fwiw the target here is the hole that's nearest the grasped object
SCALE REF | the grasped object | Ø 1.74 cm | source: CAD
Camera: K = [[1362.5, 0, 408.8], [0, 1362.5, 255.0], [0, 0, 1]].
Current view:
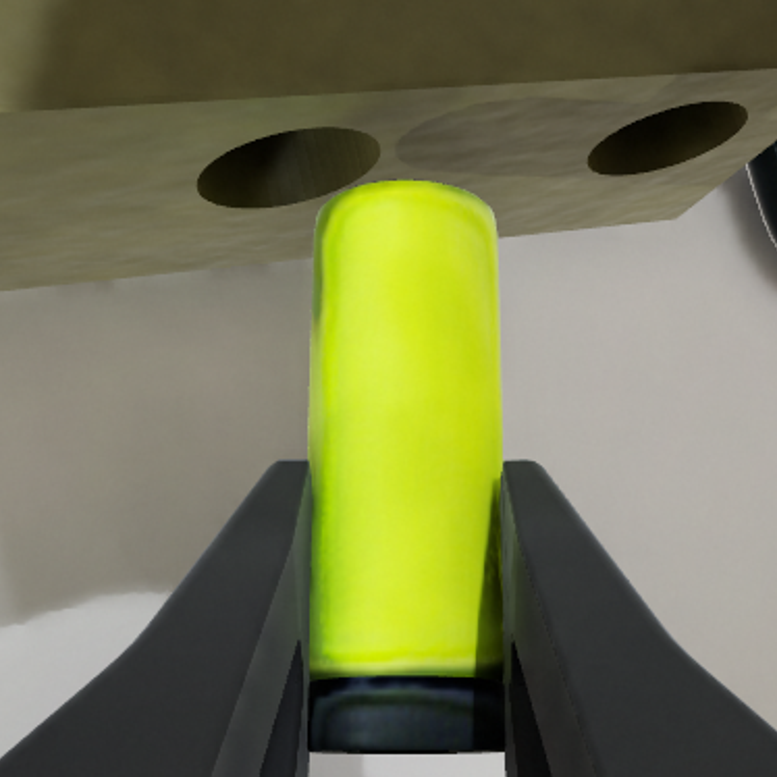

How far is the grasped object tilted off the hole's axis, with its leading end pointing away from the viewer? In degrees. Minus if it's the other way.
3

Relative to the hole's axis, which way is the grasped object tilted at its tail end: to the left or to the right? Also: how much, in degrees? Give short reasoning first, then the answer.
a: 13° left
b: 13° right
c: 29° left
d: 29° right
Leading end at [405, 212]
30 mm back along its center line: [405, 529]
If it were straight, that would be at [484, 522]
The difference has a component of 78.8 px to the left
At about 11.41 px/mm, that's 78.8 / 11.41 = 6.9 mm
Its tail end leans asin(6.9 / 30) = 13° that way, so its leading end points to the right
Final answer: a

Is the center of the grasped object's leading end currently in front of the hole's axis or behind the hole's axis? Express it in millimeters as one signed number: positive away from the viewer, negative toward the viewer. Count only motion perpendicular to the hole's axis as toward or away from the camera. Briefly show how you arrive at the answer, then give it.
Leading end at [405, 212], hole at [289, 170]
Gap along the axis ≈ 8.6 mm
Pushed straight in, it lands at [384, 130]
Its miss has a component of 16.4 px toward the viewer
Scale that way ≈ 3.96 px/mm
Offset = 16.4 / 3.96 = 4.1 mm
Final answer: -4.1

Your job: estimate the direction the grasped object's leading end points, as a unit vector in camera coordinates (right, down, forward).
[0.00, -0.93, 0.36]

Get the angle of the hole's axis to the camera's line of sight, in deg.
68

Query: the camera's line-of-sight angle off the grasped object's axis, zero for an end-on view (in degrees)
67

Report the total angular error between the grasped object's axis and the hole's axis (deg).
14
